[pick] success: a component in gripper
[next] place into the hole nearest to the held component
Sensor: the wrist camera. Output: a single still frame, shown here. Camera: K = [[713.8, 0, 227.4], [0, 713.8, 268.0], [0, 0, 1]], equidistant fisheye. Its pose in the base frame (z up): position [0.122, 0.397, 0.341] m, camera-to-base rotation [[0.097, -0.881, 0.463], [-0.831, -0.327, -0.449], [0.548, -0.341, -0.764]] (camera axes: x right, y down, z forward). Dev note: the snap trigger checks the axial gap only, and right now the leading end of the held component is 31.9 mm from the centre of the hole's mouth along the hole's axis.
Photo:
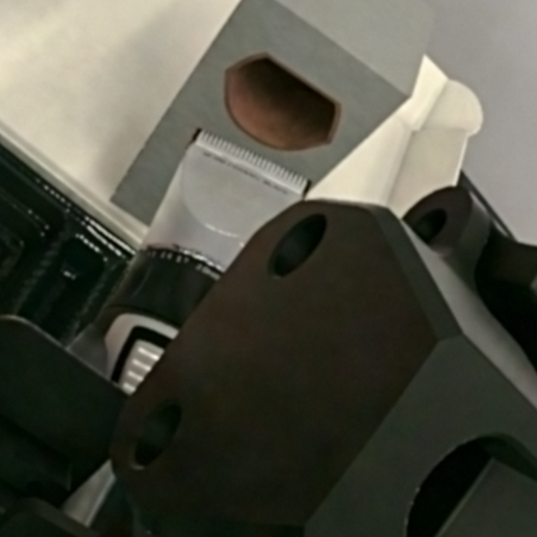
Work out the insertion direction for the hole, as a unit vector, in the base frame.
[0.95, -0.31, 0.00]
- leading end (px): [255, 153]
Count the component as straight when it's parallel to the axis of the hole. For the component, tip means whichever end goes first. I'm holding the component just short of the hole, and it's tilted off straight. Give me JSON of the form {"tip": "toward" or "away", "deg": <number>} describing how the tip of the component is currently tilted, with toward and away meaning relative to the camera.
{"tip": "toward", "deg": 3}
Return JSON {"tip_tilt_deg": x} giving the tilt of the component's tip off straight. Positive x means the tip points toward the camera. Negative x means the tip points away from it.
{"tip_tilt_deg": 3}
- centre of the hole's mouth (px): [279, 106]
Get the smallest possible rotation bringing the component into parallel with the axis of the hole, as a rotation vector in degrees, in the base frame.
[1, 3, -2]
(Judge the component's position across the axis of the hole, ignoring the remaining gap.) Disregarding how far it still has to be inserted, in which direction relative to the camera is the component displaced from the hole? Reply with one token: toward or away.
toward
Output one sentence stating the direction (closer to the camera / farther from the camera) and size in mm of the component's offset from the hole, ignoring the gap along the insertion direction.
The component is 4.6 mm closer to the camera.
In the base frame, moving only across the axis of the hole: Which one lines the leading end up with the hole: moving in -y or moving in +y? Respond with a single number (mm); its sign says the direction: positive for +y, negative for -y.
-1.1
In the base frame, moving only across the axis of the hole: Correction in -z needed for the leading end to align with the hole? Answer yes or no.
yes
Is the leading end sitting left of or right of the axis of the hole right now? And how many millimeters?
0.3 mm right
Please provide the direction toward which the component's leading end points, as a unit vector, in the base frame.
[0.96, -0.28, 0.05]
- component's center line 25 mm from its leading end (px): [228, 207]
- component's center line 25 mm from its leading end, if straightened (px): [229, 204]
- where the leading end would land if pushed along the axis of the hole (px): [284, 97]
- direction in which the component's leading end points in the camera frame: [0.36, -0.77, 0.53]
